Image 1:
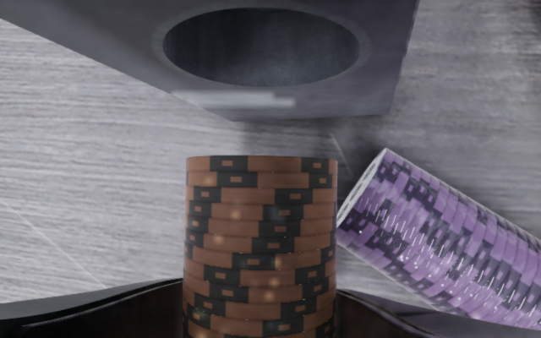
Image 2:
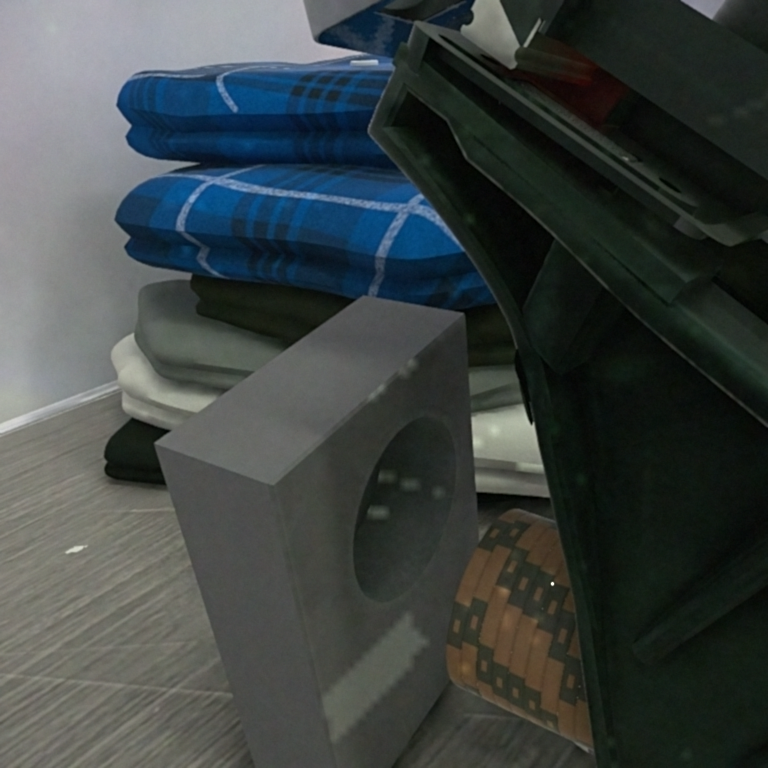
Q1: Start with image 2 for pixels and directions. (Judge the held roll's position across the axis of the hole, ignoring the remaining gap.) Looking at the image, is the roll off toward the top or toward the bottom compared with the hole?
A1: It's off toward the bottom of the image.

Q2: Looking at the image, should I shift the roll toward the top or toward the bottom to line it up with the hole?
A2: Shift it toward the top of the image.

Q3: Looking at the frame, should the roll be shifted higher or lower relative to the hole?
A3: Higher

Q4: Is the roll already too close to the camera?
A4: No

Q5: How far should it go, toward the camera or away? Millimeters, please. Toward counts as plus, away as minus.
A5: +6.8 mm
